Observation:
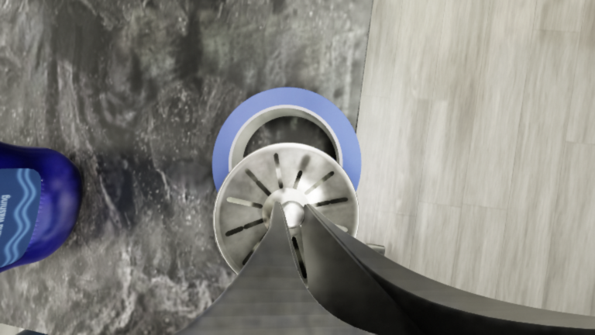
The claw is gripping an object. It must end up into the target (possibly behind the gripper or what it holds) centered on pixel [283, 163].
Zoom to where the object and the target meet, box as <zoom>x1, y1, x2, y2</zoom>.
<zoom>150, 25, 460, 335</zoom>
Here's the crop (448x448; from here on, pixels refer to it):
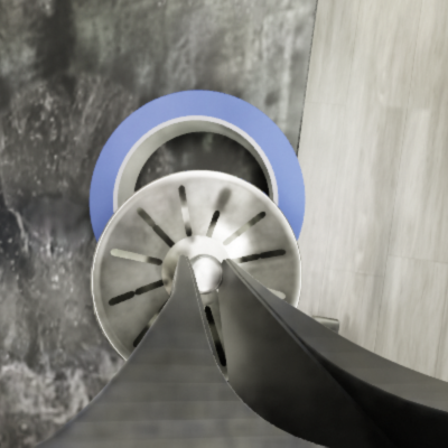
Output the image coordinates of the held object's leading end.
(196, 270)
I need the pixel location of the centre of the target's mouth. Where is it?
(193, 199)
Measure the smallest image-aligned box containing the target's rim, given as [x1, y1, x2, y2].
[117, 120, 272, 278]
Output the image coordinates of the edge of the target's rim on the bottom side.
(193, 279)
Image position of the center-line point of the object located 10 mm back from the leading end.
(200, 273)
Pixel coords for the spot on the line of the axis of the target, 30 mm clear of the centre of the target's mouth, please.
(180, 197)
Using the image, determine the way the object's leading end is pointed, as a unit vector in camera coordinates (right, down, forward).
[-0.21, 0.05, 0.98]
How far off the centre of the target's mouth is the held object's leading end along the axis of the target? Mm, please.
Hard to tell when looking along the axis: probably 1 to 18 mm. A look from the side would help.
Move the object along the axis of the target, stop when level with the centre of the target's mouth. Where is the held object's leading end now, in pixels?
(201, 263)
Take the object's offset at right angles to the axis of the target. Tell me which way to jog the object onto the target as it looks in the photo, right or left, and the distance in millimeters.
Left, 4 millimeters
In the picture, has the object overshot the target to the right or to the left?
It has overshot to the right.
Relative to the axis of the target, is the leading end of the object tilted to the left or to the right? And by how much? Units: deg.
18° left
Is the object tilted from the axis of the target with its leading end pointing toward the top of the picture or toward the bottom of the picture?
down
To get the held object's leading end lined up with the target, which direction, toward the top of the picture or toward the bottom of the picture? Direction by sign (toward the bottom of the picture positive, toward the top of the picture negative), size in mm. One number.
-31
